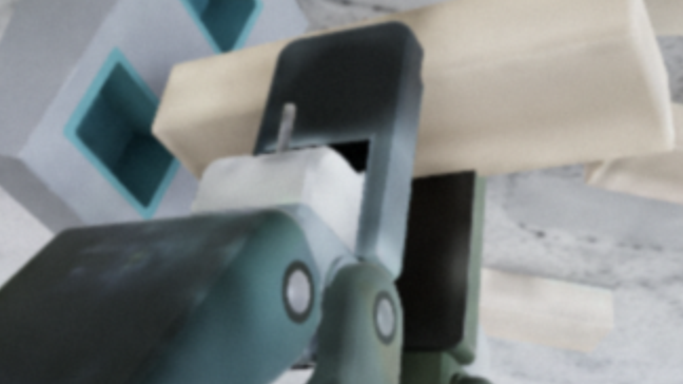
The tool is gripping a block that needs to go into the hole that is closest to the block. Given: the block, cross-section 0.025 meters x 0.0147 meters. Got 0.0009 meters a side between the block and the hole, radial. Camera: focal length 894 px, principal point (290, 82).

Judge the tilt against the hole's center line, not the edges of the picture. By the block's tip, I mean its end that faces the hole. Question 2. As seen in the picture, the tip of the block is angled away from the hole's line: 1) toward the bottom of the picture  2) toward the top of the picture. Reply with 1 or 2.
1
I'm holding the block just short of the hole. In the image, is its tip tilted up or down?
Down
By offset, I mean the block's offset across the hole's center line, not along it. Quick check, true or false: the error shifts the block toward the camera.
True
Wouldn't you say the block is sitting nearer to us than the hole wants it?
Yes
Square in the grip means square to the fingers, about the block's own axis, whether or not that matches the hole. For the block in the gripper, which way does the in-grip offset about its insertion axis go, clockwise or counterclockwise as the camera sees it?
clockwise
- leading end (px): (200, 140)
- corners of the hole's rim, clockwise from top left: (118, 59), (183, 141), (146, 210), (73, 133)
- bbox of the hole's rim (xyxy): [73, 59, 183, 210]
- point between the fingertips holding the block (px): (388, 96)
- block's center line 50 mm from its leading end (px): (473, 89)
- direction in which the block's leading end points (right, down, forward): [-0.87, 0.18, 0.47]
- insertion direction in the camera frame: [-0.85, -0.10, 0.52]
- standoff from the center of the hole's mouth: 18.4 mm
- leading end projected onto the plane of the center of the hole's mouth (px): (121, 127)
